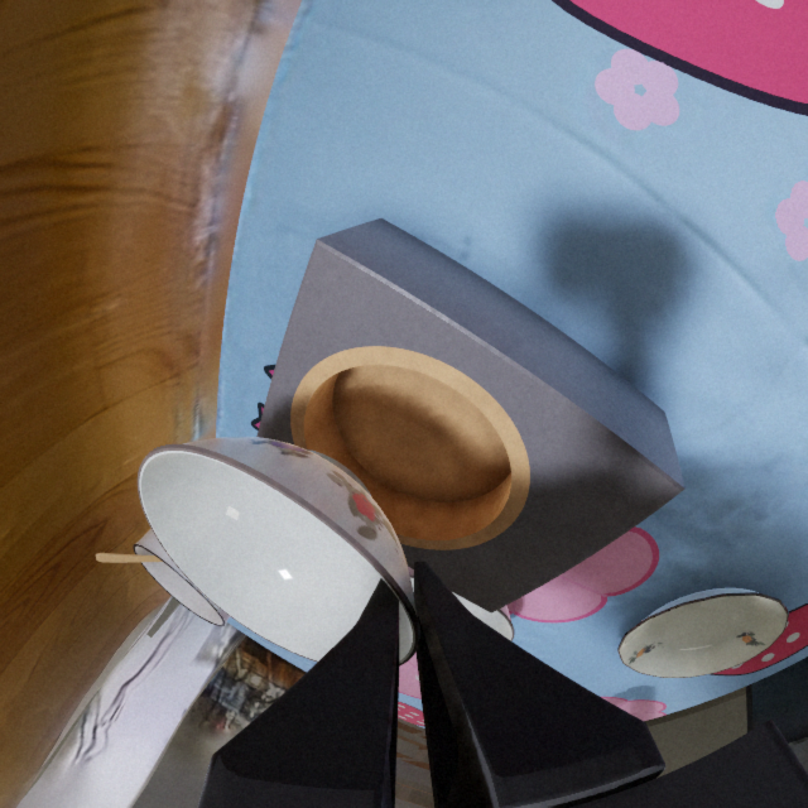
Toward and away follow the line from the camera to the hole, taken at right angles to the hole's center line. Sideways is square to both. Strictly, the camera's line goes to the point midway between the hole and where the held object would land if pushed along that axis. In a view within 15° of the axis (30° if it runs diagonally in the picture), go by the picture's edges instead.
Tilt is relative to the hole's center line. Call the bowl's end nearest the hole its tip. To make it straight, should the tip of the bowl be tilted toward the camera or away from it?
The tip should be tilted 3.3° toward the camera.
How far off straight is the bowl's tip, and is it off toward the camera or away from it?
3.3°, away from the camera
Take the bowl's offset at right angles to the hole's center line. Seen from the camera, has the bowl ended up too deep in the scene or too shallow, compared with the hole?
Too deep
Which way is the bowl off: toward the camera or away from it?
Away from the camera, 8 mm.
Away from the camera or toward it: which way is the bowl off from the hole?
away
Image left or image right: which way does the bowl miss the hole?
Image left
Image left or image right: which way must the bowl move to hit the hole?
Image right
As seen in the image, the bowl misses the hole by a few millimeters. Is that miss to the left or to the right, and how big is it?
To the left, 16 mm
